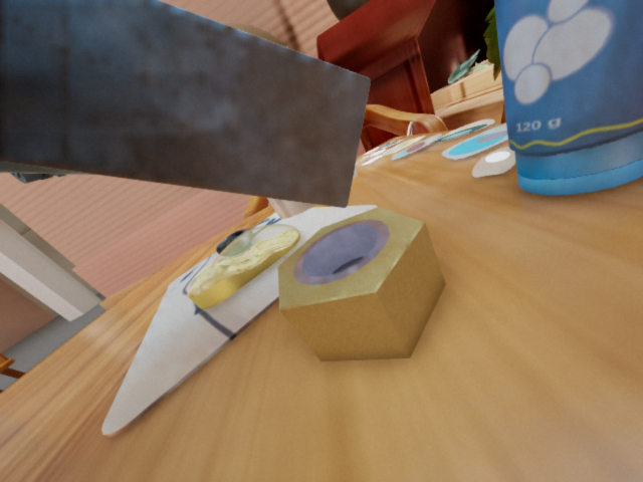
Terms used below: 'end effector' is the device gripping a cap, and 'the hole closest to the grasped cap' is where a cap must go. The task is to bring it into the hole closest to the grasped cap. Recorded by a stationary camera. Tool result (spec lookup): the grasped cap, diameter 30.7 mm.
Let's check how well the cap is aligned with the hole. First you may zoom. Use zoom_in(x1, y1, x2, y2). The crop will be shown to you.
zoom_in(280, 130, 450, 300)
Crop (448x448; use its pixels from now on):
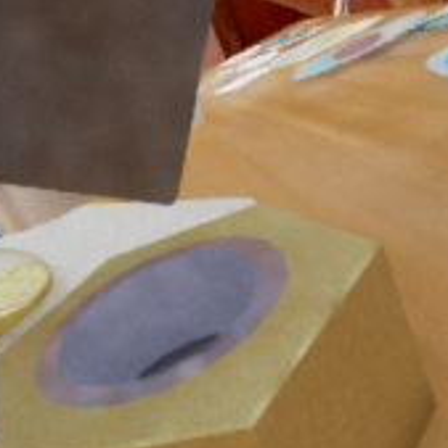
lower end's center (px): [98, 170]
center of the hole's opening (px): [152, 310]
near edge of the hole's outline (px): [179, 363]
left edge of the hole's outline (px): [56, 361]
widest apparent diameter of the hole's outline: 221 px
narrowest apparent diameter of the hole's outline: 98 px
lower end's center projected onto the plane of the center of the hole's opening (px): [168, 302]

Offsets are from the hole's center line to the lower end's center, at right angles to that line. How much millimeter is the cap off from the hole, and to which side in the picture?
2.7 mm to the right

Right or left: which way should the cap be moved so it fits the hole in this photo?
left

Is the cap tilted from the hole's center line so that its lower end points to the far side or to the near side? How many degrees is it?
near side, 1 deg

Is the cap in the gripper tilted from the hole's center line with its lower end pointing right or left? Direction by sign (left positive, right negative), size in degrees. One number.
-1

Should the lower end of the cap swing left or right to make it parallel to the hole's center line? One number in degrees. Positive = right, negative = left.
-1
